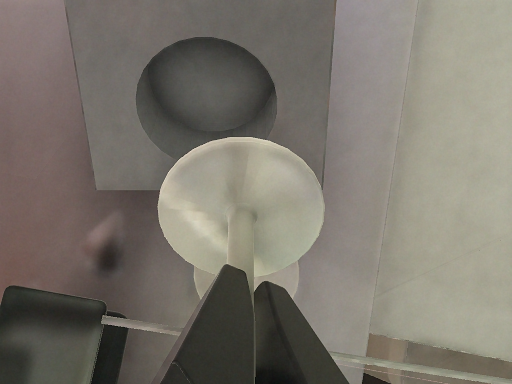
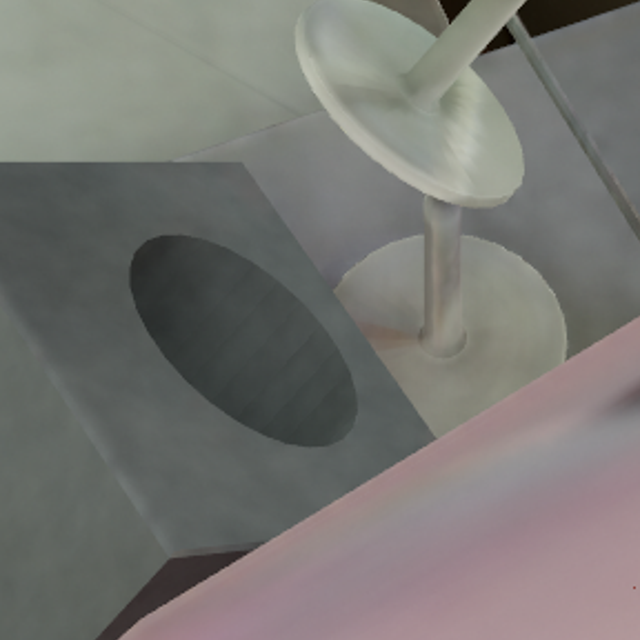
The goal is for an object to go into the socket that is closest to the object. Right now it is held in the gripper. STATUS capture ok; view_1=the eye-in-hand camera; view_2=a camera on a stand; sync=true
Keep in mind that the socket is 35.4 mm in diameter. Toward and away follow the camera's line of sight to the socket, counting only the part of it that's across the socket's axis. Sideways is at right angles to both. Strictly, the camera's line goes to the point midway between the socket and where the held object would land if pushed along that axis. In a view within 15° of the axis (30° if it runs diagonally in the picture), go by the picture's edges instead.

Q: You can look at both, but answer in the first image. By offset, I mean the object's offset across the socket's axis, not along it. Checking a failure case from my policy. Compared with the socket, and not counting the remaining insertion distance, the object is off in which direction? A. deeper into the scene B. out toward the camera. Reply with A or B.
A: A

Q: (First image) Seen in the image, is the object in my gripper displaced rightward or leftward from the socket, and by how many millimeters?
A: Rightward, 10.0 mm

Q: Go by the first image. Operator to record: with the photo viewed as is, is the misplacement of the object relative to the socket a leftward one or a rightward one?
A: Rightward
